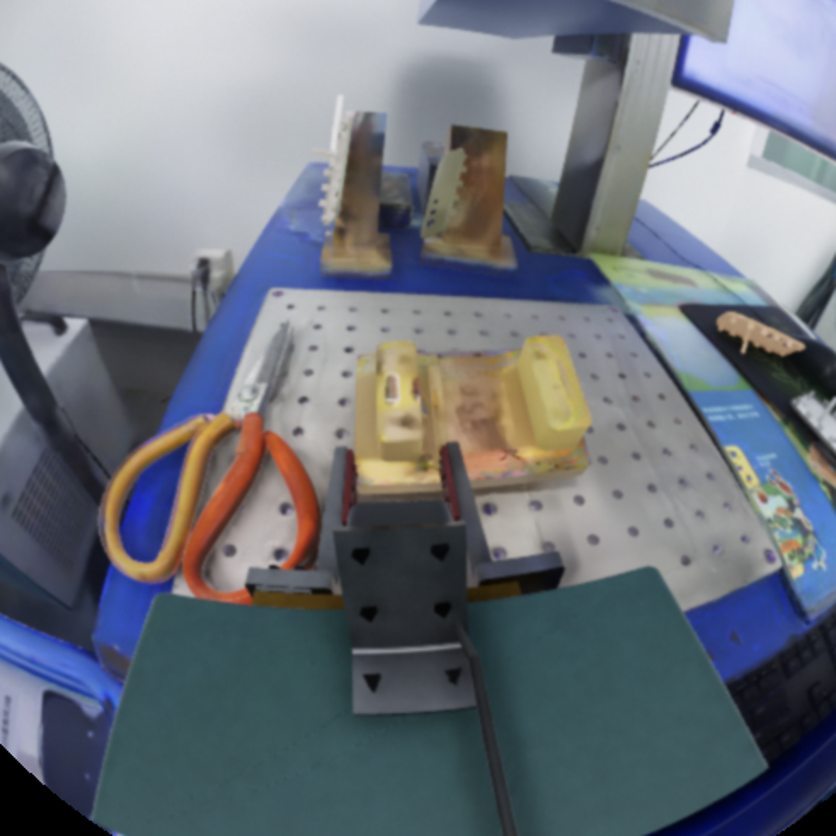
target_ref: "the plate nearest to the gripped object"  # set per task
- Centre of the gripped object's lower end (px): (466, 421)
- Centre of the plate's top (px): (488, 418)
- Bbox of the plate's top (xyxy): [160, 287, 785, 645]
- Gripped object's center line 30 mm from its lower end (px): (473, 388)
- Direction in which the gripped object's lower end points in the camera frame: [-0.07, 0.70, 0.71]
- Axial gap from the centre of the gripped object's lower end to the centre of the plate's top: 0.0176 m
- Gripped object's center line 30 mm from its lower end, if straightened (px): (476, 378)
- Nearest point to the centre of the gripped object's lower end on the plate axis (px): (494, 397)
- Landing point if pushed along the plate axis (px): (460, 442)

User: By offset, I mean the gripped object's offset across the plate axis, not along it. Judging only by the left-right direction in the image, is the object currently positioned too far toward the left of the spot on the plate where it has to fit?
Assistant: Yes

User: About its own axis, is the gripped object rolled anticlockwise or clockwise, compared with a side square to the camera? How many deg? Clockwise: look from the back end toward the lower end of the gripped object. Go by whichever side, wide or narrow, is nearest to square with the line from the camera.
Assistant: Anticlockwise, 19 deg

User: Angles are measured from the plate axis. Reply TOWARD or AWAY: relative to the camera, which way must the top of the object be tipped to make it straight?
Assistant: AWAY

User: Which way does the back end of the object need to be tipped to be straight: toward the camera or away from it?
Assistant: The back end needs to be tipped away from the camera.

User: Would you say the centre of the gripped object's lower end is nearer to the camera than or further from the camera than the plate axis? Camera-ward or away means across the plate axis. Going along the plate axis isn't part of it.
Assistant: Nearer

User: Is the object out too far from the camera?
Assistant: No
